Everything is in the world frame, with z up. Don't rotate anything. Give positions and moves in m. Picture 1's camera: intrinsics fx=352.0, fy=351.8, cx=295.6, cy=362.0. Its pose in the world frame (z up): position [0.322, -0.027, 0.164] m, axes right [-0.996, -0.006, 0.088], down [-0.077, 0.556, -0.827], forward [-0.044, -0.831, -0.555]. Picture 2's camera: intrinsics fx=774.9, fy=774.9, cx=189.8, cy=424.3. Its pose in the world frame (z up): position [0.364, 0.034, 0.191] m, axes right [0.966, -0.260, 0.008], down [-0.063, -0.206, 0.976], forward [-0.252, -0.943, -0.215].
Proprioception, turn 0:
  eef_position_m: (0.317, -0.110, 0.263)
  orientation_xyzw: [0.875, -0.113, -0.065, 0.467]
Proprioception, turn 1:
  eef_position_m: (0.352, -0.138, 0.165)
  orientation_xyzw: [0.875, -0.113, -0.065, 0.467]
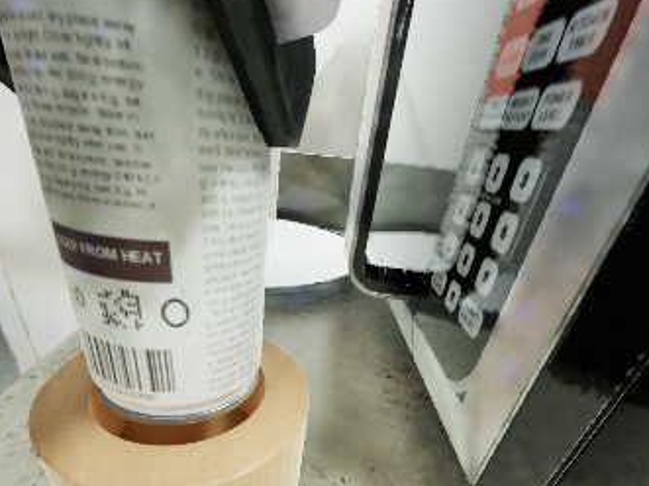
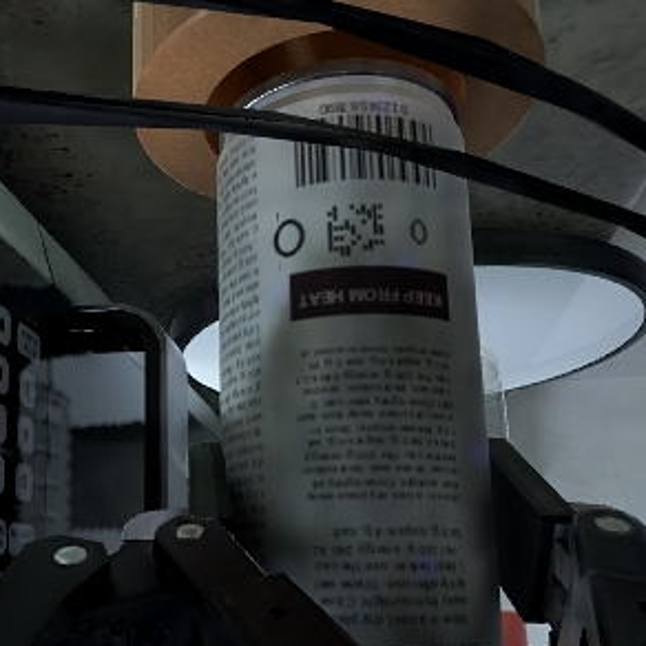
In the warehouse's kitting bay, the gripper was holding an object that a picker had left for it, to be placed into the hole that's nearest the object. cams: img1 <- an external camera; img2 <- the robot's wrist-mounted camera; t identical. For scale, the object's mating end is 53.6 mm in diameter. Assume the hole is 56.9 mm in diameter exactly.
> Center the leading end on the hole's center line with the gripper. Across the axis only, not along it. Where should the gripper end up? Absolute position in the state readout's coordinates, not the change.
(0.351, -0.135, 0.165)
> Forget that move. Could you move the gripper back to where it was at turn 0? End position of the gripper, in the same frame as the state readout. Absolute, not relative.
(0.317, -0.110, 0.263)
